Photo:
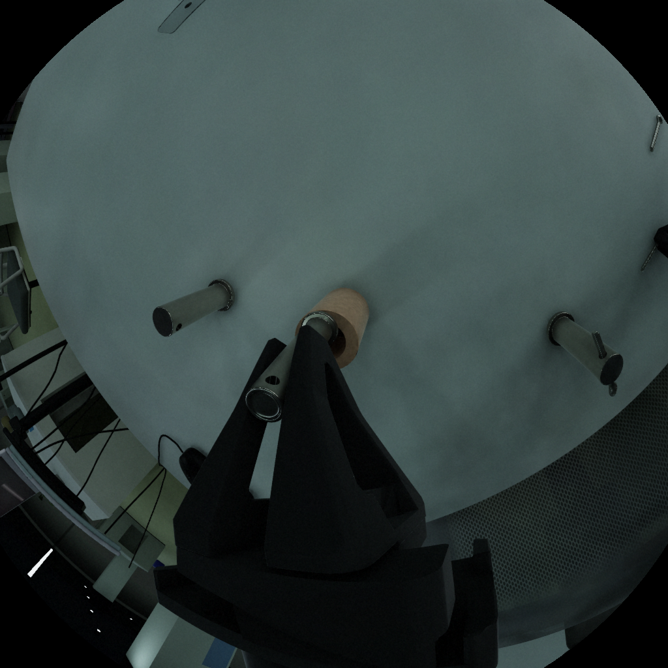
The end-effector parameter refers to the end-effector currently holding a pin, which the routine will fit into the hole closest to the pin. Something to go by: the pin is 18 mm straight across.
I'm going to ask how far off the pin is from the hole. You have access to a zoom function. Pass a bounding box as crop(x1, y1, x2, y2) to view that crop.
crop(240, 290, 370, 420)
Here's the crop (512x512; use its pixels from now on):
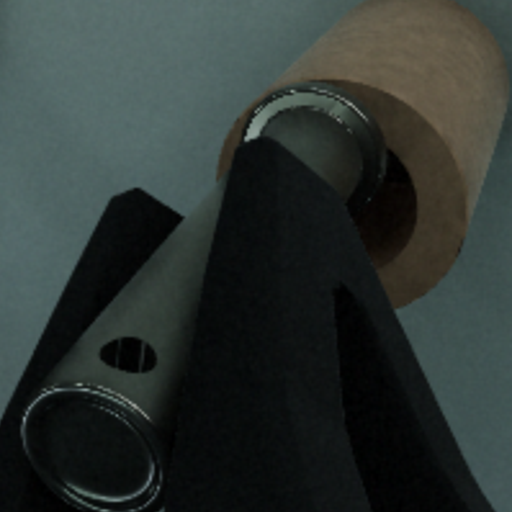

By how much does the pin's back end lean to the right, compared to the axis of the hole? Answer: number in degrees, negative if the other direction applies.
0

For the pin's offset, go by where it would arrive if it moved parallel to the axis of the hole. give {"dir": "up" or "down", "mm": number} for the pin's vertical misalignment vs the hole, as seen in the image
{"dir": "up", "mm": 6.9}

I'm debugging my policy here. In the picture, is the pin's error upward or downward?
Upward

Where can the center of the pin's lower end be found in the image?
(316, 150)

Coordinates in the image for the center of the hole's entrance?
(338, 202)

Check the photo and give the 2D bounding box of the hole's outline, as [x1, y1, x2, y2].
[260, 126, 417, 274]

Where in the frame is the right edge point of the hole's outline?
(417, 209)

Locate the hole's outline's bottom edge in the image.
(338, 274)

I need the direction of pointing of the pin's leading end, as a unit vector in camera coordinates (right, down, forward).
[0.21, -0.37, 0.90]

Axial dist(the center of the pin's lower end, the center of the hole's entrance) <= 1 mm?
Yes

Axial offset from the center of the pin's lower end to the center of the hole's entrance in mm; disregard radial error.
0.3 mm

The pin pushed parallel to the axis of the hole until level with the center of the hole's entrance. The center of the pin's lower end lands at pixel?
(316, 149)

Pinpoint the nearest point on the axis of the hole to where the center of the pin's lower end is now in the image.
(337, 203)
